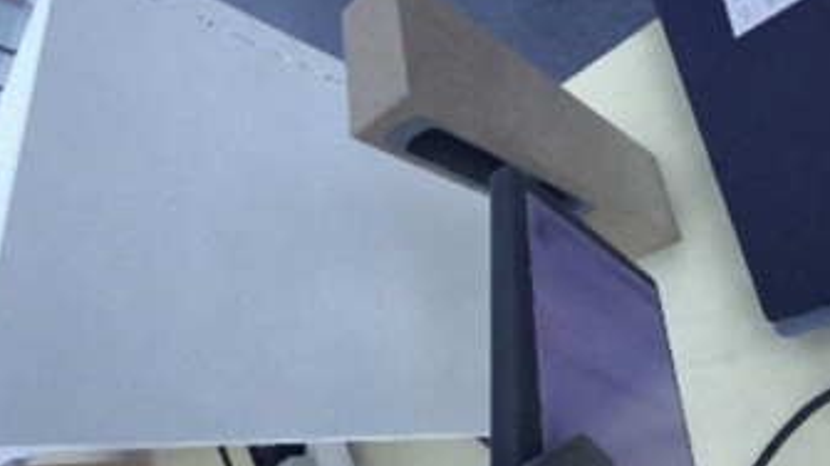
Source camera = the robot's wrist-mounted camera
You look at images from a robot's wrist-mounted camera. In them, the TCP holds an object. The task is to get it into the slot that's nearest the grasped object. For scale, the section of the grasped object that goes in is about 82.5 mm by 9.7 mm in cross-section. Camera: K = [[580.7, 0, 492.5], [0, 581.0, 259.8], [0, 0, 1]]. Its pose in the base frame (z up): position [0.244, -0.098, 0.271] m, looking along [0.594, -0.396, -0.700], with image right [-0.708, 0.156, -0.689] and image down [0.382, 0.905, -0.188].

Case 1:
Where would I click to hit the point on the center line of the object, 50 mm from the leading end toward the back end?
x=599, y=370
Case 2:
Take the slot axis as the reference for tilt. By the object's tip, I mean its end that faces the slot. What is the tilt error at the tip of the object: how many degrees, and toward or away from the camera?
15° away from the camera
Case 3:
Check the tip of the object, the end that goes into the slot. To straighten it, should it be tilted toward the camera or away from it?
Toward the camera
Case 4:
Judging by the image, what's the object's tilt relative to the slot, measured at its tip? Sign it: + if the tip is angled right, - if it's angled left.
6°
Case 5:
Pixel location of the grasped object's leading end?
x=581, y=230
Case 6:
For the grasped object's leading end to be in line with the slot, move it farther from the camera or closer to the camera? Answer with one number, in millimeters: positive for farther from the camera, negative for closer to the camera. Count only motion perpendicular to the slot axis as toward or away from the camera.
9.0
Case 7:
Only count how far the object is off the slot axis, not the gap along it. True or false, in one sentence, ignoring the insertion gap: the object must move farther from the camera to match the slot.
True, it must move farther from the camera.
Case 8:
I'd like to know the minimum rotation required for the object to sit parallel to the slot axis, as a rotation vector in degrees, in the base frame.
[-16, 0, -3]
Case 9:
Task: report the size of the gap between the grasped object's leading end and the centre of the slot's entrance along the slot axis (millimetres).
30.6 mm
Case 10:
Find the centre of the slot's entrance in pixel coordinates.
x=505, y=179
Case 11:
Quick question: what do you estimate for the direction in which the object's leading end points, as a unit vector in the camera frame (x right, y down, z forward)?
[-0.01, -0.80, 0.60]
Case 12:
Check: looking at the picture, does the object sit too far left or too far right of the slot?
Too far right
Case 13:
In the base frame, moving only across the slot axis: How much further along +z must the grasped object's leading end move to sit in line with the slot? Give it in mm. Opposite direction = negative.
4.7
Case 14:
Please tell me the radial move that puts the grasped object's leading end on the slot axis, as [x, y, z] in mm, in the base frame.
[23.1, 0.0, 4.7]
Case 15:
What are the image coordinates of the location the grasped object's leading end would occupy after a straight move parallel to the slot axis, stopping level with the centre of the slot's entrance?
x=562, y=152
